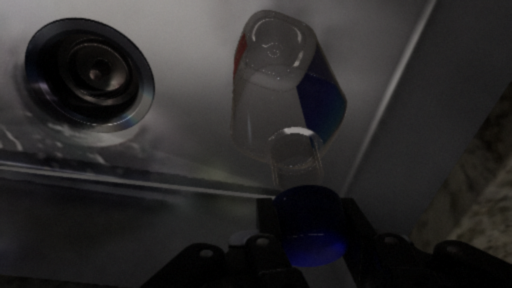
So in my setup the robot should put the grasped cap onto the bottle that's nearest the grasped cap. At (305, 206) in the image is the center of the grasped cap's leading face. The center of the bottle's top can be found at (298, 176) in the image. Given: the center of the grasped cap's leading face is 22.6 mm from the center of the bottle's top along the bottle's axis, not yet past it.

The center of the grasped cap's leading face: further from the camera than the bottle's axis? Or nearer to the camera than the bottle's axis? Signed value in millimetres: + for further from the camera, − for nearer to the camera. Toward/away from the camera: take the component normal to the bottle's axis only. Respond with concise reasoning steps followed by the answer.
Leading end at (305, 206), bottle at (298, 176)
Gap along the axis ≈ 22.6 mm
Pushed straight on, it lands at (299, 173)
Its miss has a component of 3.0 px nearer to the camera
Scale that way ≈ 1.56 px/mm
Offset = 3.0 / 1.56 = 1.9 mm
Final answer: -1.9
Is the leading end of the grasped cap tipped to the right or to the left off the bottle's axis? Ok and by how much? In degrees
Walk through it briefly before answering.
Leading end at (305, 206)
20 mm back along its center line: (311, 247)
If it were straight, that would be at (312, 242)
The difference has a component of 2.2 px to the left
At about 2.52 px/mm, that's 2.2 / 2.52 = 0.9 mm
Its rear end leans asin(0.9 / 20) = 3° that way, so its leading end points to the right
Final answer: right, 3°
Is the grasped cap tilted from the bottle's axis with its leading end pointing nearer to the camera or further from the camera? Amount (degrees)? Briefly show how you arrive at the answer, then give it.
Leading end at (305, 206)
20 mm back along its center line: (311, 247)
If it were straight, that would be at (312, 242)
The difference has a component of 6.0 px further from the camera
At about 1.65 px/mm, that's 6.0 / 1.65 = 3.6 mm
Its rear end leans asin(3.6 / 20) = 10° that way, so its leading end points nearer to the camera
Final answer: nearer, 10°
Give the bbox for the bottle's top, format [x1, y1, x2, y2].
[272, 156, 323, 195]
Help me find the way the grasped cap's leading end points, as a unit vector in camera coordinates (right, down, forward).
[-0.02, -0.72, 0.70]
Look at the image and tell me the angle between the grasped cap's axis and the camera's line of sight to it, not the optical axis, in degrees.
56°
